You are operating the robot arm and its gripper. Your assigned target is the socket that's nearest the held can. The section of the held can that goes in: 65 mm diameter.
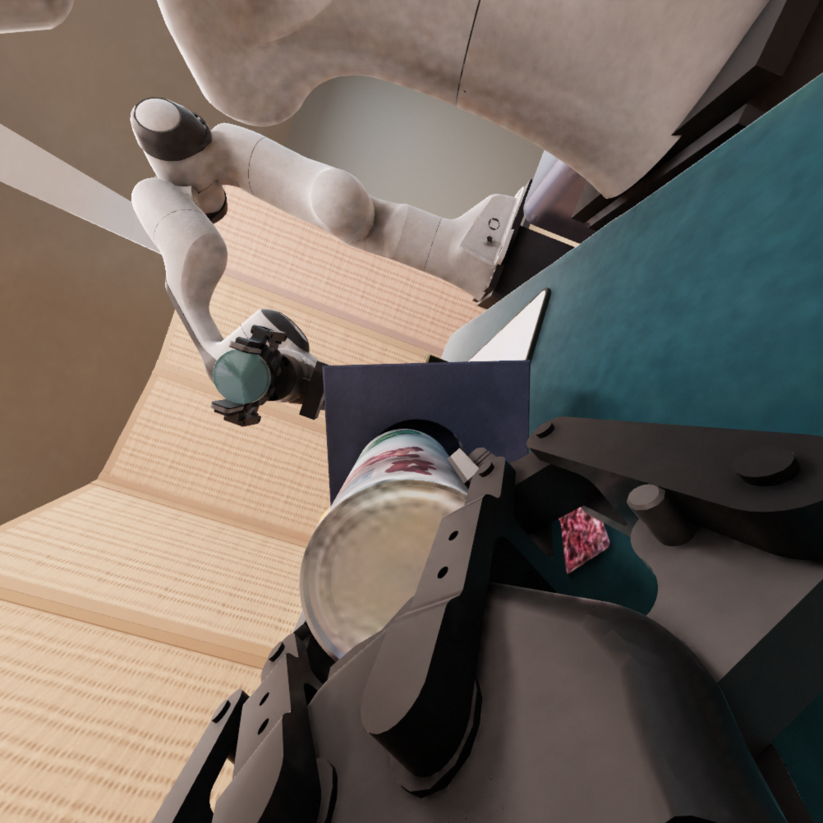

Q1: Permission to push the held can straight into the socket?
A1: No. Shift the held can 8.7 mm to the right and 2.8 mm nearer to the camera. Then push it straight in.

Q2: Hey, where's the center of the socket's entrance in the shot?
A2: (416, 471)

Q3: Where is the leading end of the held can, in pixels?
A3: (404, 478)

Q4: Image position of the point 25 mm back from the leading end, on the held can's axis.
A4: (404, 490)

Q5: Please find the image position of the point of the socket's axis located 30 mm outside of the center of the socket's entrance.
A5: (419, 487)

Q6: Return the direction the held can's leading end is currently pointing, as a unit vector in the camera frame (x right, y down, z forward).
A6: [-0.01, -0.09, 1.00]

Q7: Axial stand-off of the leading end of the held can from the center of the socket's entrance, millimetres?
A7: 2.2 mm

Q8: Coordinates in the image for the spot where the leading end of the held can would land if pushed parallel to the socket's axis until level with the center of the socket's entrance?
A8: (404, 477)

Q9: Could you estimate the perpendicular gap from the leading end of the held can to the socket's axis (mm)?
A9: 9.1
